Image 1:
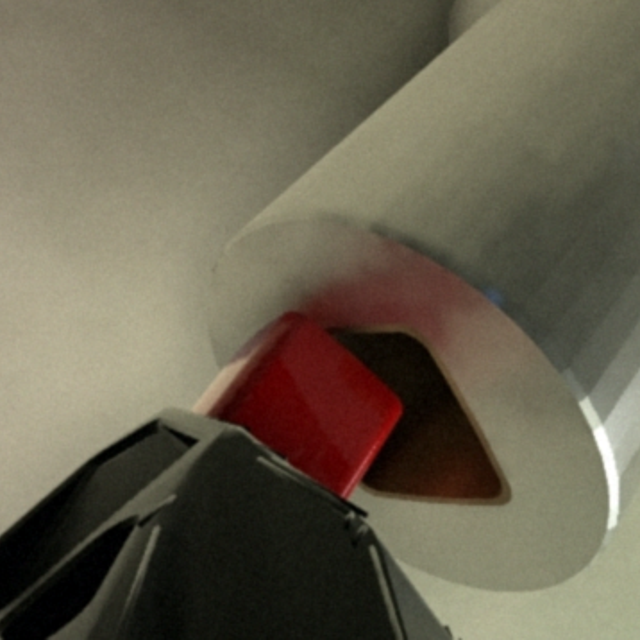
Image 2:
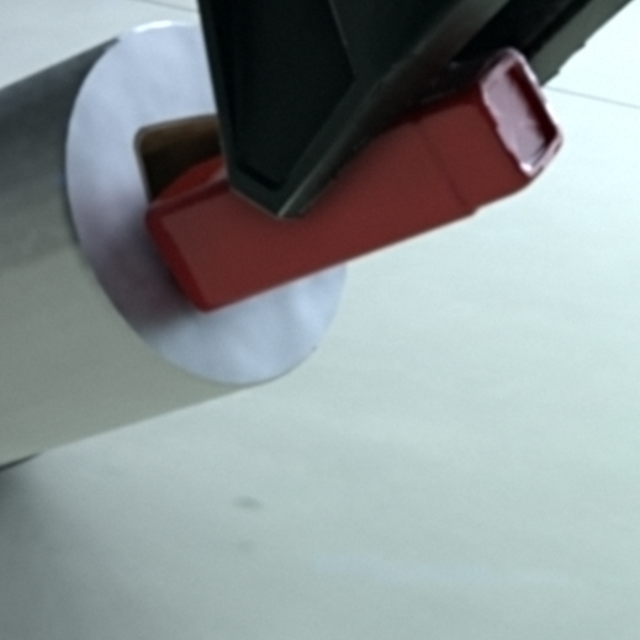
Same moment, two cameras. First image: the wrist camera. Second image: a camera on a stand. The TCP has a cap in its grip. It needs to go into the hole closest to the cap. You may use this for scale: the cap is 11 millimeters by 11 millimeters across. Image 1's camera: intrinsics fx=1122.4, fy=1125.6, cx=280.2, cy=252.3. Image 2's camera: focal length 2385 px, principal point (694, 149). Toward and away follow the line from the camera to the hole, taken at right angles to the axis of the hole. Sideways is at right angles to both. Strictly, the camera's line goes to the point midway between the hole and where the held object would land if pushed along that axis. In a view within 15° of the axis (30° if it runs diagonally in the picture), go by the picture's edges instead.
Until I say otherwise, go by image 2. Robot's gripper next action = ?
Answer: Swing the cap's back end 6.5° nearer to the camera, pivoting on its leading end. Roll it 21.0° clockwise, as seen from its back end. Shift the cap 3 mm toward the top of the picture and 5 mm further from the camera. Then push it straight in.
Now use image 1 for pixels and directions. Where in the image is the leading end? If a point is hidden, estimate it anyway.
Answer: (317, 379)
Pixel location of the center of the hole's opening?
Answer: (388, 417)
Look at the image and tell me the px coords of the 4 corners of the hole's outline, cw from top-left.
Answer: (271, 339), (418, 327), (514, 502), (362, 492)
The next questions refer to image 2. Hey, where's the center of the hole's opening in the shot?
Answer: (215, 201)
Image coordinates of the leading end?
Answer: (199, 240)
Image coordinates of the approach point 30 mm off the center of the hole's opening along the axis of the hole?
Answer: (464, 108)
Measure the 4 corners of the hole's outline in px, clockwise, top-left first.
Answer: (132, 132), (248, 113), (294, 266), (180, 294)
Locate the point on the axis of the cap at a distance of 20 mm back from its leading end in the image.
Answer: (377, 170)
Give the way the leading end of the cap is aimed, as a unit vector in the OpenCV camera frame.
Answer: [-0.84, 0.31, 0.45]
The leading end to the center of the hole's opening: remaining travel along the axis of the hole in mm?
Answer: 1 mm
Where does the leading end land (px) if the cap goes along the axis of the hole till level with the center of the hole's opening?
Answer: (189, 243)
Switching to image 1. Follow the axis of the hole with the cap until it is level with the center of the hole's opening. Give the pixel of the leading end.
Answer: (327, 368)
